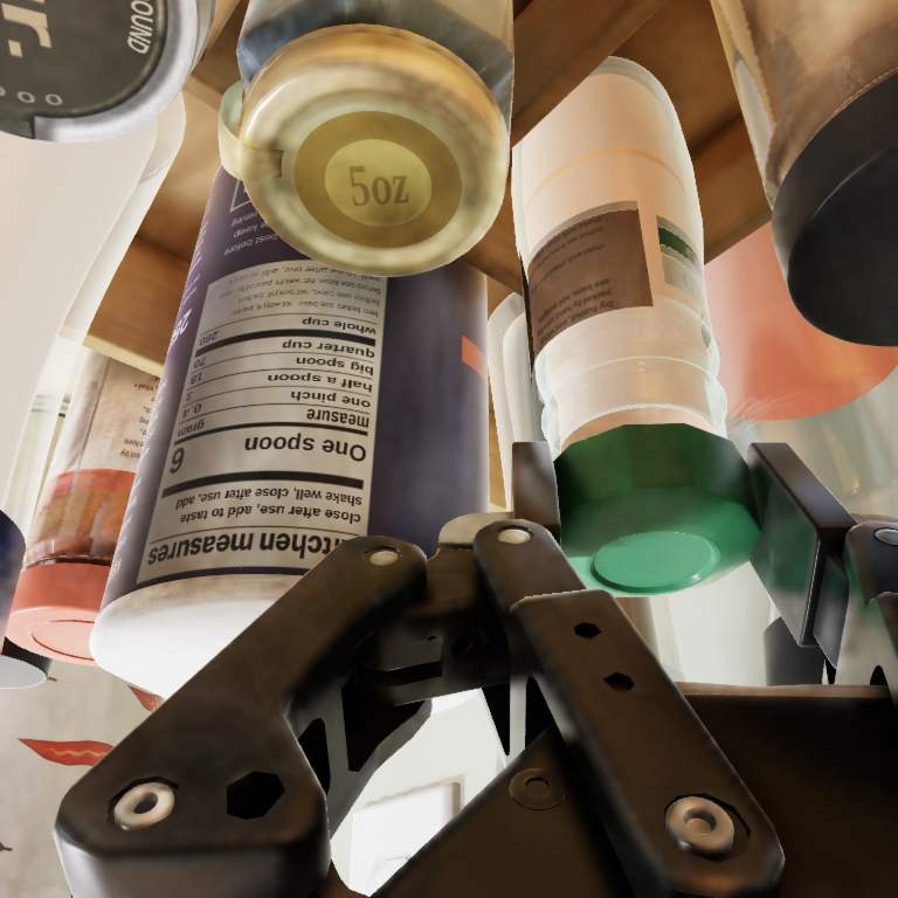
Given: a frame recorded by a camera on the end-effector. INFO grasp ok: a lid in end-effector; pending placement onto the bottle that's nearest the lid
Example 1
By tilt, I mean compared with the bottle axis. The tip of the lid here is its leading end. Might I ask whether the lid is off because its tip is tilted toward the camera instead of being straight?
No

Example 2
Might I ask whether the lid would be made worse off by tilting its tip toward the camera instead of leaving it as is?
No

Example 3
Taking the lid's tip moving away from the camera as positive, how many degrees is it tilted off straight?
5°

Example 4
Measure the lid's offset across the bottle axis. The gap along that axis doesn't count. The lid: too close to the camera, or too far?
Too far

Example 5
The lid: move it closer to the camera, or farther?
Closer
